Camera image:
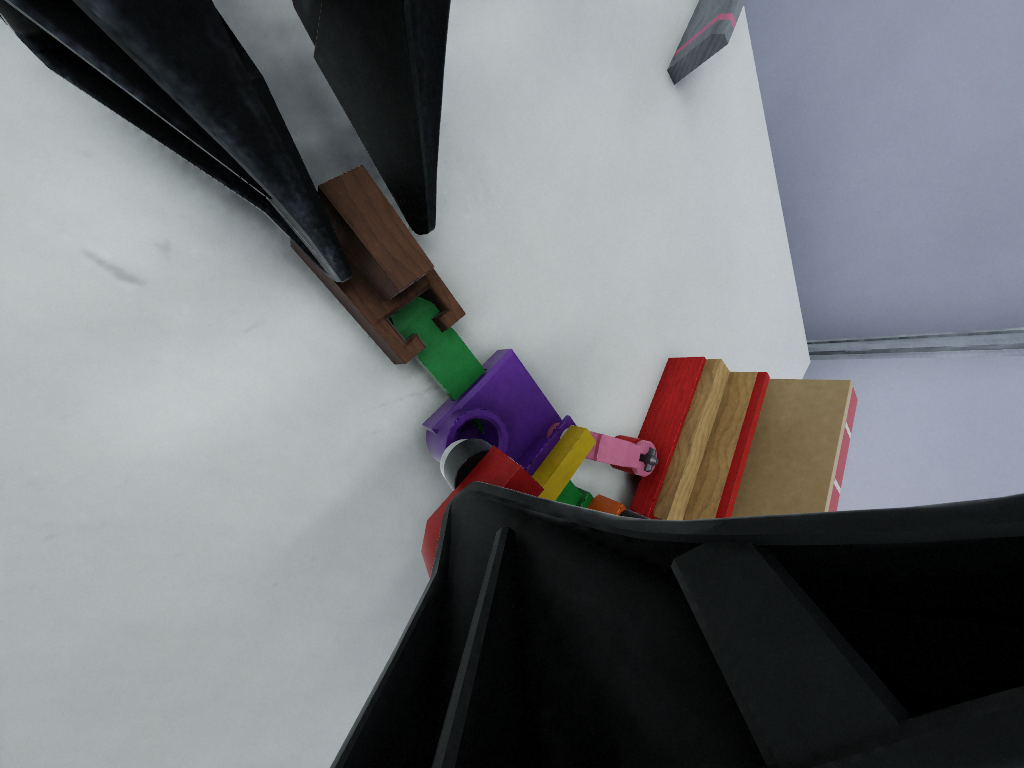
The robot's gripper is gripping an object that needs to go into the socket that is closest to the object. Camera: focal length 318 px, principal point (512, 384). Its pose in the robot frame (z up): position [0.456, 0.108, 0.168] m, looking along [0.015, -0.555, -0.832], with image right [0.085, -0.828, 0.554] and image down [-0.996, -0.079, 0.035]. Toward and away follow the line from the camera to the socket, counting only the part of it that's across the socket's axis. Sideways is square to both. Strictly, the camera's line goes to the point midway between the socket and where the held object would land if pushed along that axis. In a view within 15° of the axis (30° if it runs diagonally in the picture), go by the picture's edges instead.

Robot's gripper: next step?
Swing the object's rear end 8° up in the image and 3° farther from the camera, pivoting on its leading end. Move the object 10.1 mm up in the image and 6.5 mm farther from the camera. Then guide it straight in.
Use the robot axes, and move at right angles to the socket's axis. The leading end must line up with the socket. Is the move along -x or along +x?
+x
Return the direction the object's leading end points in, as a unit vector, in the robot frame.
[0.10, -0.11, -0.99]
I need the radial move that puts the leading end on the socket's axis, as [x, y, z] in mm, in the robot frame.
[6.5, -10.1, 0.0]
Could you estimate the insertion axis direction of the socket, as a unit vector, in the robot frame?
[0.00, 0.00, -1.00]
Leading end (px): (461, 460)
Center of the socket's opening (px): (478, 443)
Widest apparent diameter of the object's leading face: 46 px
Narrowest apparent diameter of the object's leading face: 39 px
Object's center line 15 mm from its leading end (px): (472, 472)
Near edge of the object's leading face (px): (442, 451)
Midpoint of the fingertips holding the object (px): (505, 489)
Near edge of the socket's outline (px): (456, 432)
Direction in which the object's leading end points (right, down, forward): [-0.44, -0.13, 0.89]
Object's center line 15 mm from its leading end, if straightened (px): (476, 468)
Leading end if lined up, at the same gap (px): (482, 445)
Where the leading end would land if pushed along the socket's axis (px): (458, 458)
